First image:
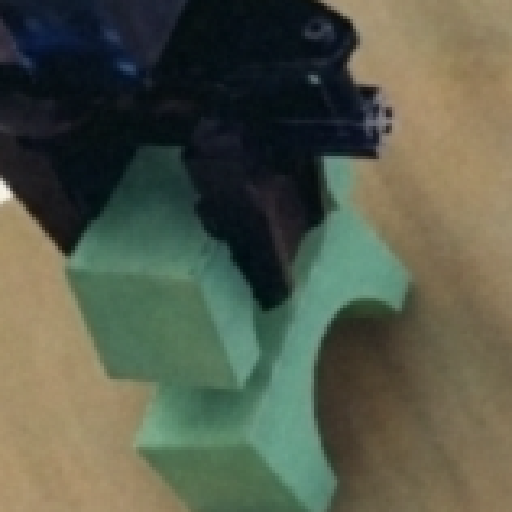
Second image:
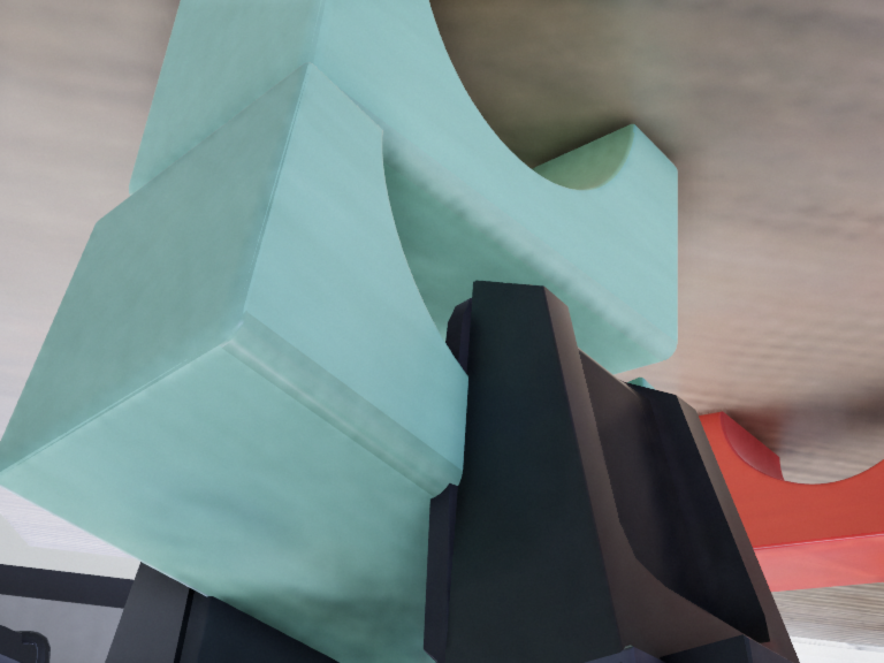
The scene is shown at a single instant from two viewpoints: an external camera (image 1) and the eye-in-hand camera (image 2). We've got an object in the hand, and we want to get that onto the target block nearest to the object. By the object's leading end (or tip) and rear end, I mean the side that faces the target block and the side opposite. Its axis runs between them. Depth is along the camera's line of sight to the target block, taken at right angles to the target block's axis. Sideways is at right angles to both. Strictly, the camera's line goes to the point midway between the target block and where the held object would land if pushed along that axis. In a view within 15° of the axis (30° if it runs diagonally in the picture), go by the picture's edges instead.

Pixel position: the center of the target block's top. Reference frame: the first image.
x=235, y=317
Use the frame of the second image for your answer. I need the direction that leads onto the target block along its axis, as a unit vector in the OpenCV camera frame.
[0.09, -0.88, 0.47]
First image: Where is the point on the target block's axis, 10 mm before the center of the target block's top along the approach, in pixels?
x=209, y=288
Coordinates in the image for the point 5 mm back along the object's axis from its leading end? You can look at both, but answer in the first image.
x=227, y=260
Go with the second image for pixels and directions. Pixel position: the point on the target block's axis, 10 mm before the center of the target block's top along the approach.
x=416, y=367
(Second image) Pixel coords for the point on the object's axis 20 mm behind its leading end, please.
x=400, y=491
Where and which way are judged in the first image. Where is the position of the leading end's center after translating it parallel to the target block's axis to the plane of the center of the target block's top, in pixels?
x=254, y=302
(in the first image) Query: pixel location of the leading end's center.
x=234, y=278
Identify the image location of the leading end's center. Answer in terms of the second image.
x=419, y=330
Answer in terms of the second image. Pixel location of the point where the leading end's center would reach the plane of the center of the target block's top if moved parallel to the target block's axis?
x=426, y=264
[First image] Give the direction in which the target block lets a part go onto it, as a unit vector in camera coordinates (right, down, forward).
[0.48, 0.60, 0.64]
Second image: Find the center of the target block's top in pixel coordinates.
x=425, y=288
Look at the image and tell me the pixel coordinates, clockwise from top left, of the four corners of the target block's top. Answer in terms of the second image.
x=119, y=200, x=305, y=86, x=681, y=361, x=498, y=410
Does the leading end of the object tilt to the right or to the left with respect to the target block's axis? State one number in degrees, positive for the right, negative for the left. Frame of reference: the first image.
-14
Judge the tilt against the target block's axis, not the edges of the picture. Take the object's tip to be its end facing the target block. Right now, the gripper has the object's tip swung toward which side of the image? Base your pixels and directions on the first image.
Left
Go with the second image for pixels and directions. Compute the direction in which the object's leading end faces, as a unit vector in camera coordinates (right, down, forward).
[0.07, -0.74, 0.67]
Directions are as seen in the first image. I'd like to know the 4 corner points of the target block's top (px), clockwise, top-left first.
x=224, y=199, x=341, y=190, x=246, y=441, x=127, y=447
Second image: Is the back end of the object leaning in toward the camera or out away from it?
toward
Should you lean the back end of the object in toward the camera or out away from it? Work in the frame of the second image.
away
